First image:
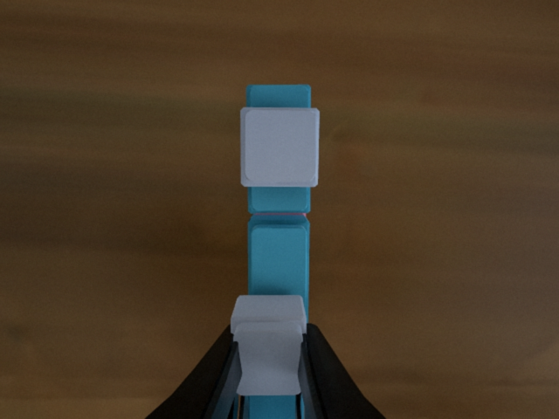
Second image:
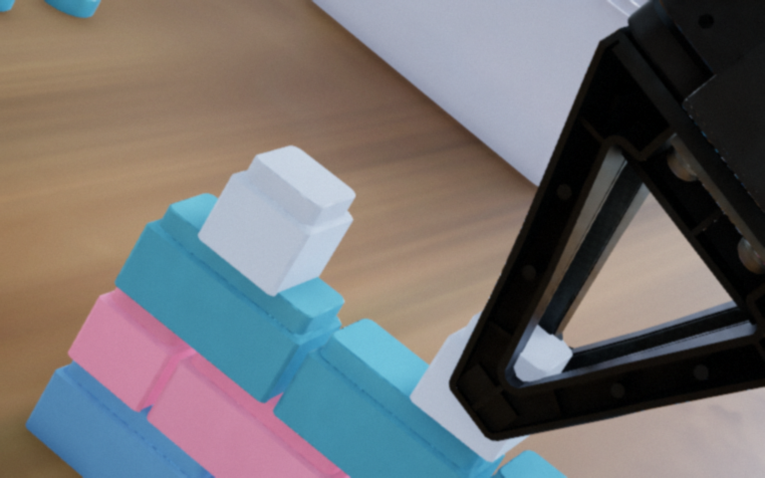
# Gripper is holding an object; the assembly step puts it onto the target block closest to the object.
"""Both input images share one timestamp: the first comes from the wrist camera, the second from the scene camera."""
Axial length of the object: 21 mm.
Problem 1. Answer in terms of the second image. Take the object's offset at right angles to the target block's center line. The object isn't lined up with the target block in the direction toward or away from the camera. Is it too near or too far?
Too near
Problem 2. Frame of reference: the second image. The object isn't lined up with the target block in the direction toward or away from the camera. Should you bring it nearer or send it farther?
Farther
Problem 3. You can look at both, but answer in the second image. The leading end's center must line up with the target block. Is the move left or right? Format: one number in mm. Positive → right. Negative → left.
-11.3
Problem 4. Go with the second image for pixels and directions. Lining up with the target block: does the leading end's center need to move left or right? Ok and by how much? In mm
11.3 mm left
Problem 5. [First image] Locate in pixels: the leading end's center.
(270, 325)
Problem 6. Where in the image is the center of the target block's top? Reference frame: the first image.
(278, 286)
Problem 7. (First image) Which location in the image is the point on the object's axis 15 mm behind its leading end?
(268, 351)
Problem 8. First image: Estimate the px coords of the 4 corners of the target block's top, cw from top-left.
(250, 226), (307, 226), (305, 342), (250, 342)
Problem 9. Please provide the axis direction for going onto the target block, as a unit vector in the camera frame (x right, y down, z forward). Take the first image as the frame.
[-0.01, -0.11, 0.99]
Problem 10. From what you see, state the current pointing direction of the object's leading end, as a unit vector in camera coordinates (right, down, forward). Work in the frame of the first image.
[0.00, -0.12, 0.99]
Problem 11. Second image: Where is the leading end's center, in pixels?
(469, 417)
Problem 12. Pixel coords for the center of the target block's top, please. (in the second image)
(421, 382)
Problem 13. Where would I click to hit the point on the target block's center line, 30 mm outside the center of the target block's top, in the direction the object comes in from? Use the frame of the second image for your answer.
(499, 261)
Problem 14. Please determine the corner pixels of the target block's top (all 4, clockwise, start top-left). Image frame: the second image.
(327, 333), (367, 315), (513, 431), (478, 454)
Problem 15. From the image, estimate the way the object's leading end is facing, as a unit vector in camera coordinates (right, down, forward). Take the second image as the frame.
[-0.48, 0.78, 0.40]
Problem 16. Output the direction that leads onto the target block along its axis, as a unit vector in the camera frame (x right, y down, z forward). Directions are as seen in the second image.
[-0.48, 0.79, 0.39]
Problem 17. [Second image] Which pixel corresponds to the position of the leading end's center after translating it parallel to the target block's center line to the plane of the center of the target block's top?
(464, 424)
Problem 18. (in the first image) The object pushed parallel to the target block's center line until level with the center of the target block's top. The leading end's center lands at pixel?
(270, 323)
